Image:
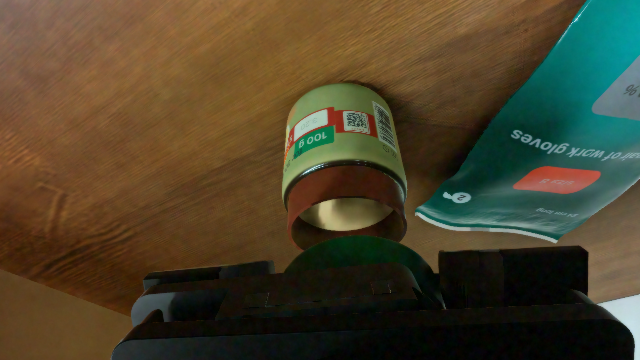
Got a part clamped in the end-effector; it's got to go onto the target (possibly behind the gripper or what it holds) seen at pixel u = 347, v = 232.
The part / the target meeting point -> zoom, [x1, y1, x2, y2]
[170, 10, 520, 360]
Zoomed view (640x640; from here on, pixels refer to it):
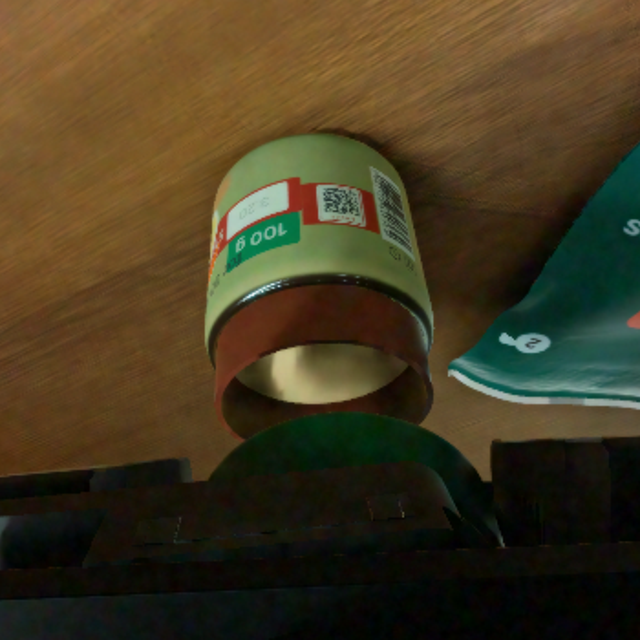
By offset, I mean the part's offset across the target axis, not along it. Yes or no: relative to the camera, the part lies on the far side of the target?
No
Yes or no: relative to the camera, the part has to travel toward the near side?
No
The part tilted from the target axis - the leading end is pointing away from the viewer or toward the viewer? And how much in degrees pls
20° away
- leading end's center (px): (343, 527)
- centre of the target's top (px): (323, 406)
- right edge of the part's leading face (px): (491, 521)
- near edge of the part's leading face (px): (336, 410)
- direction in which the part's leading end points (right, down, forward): [0.04, -0.50, 0.87]
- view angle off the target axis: 57°
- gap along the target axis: 39.8 mm
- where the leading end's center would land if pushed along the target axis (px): (331, 383)
